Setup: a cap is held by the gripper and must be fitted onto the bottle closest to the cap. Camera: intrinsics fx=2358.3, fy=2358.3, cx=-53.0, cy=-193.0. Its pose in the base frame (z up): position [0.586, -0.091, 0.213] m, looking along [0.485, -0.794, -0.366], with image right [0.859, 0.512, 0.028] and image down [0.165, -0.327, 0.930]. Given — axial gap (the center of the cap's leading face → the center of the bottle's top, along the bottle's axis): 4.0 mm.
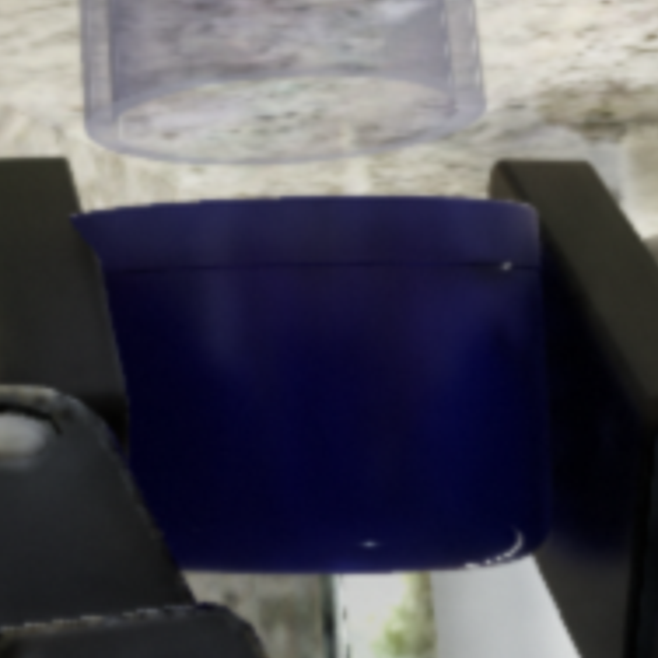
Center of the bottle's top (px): (284, 120)
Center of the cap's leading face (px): (295, 214)
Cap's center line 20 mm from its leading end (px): (311, 528)
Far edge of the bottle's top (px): (287, 164)
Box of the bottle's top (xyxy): [86, 68, 487, 165]
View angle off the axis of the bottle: 76°
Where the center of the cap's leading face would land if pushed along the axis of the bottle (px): (290, 155)
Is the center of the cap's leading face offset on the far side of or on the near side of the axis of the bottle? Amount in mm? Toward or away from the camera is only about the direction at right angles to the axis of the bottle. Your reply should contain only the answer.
Far side, 10.1 mm
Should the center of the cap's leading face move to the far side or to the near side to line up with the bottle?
Near side
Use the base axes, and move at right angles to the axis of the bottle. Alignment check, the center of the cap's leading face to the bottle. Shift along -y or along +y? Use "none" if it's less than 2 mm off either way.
+y
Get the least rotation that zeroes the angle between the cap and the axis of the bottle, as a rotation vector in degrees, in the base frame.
[-7, -3, 0]
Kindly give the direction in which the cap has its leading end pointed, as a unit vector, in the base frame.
[-0.05, 0.12, -0.99]
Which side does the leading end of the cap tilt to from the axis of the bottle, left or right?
Right
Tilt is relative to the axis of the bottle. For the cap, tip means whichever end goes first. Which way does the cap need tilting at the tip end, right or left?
Left
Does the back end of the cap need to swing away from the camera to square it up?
No
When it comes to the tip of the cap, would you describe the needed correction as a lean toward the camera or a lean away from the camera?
Away
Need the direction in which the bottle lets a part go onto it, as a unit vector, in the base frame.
[0.00, 0.00, -1.00]
